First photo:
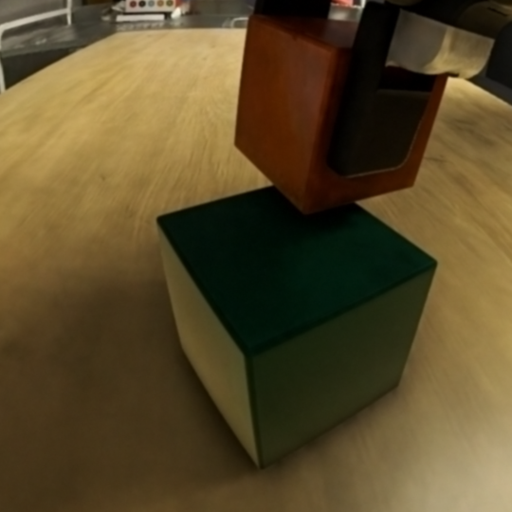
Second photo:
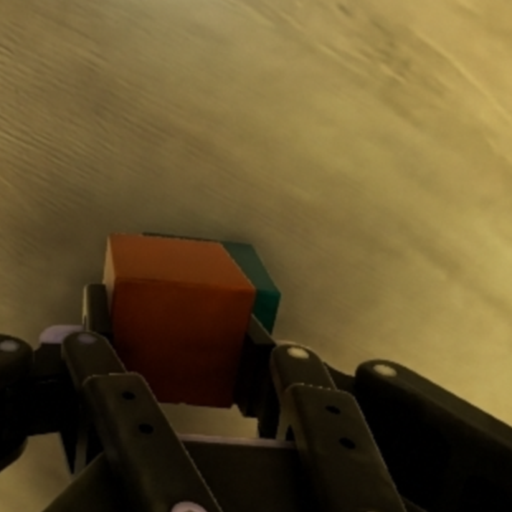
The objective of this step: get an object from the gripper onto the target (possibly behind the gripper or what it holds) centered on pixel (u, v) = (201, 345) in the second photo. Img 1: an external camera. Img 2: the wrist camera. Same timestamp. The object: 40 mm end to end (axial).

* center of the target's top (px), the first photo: [290, 237]
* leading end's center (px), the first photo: [322, 166]
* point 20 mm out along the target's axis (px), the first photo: [295, 157]
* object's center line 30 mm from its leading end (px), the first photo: [343, 66]
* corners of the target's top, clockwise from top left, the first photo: [153, 214], [315, 172], [441, 260], [246, 355]
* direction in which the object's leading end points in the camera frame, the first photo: [-0.21, 0.80, 0.57]
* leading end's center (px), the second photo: [157, 288]
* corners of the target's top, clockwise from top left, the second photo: [143, 276], [283, 293], [255, 408], [127, 391]
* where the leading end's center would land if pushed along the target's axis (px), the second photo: [156, 282]
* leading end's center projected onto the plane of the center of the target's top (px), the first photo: [320, 180]

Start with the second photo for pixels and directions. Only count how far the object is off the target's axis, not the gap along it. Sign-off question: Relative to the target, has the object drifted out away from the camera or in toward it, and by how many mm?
In toward the camera, 28.3 mm

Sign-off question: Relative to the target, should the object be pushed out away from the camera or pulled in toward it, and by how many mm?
Out away from the camera, 28.3 mm

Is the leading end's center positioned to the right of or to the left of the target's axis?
left

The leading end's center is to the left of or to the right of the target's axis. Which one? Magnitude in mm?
left, 12.3 mm

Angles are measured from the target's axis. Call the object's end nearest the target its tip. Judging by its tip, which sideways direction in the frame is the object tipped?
Left

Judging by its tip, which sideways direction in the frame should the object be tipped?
Right
